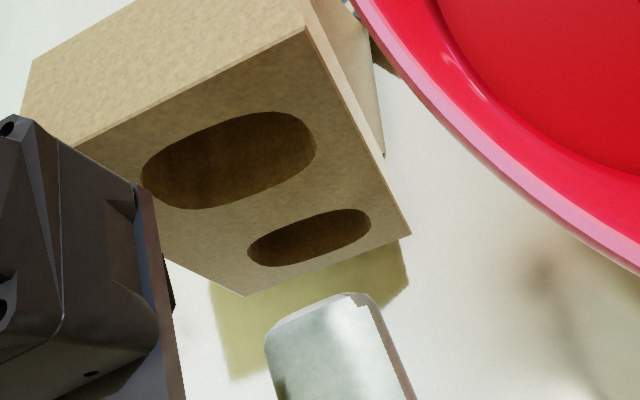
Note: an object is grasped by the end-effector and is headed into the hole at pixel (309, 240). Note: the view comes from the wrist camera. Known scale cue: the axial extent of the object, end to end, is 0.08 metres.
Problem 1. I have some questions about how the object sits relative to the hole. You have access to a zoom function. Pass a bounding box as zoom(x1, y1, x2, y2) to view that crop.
zoom(140, 70, 470, 400)
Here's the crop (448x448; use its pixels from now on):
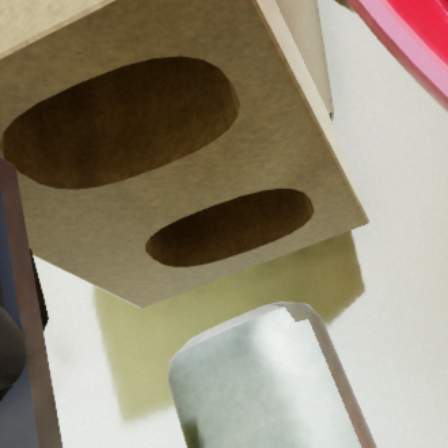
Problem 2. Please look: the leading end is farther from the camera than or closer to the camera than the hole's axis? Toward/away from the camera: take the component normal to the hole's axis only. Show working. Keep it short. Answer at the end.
Leading end at (236, 324), hole at (230, 230)
Gap along the axis ≈ 18.8 mm
Pushed straight in, it lands at (223, 264)
Its miss has a component of 31.2 px farther from the camera
Scale that way ≈ 1.55 px/mm
Offset = 31.2 / 1.55 = 20.1 mm
So: farther
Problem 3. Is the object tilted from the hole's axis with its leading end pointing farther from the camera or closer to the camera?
closer
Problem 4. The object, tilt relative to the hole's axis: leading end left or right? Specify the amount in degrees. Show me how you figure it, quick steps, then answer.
Leading end at (236, 324)
30 mm back along its center line: (275, 433)
If it were straight, that would be at (260, 436)
The difference has a component of 15.5 px right
At about 3.88 px/mm, that's 15.5 / 3.88 = 4.0 mm
Its rear end leans asin(4.0 / 30) = 8° that way, so its leading end points left
So: 8 degrees left
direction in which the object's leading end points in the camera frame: [-0.35, -0.84, 0.41]
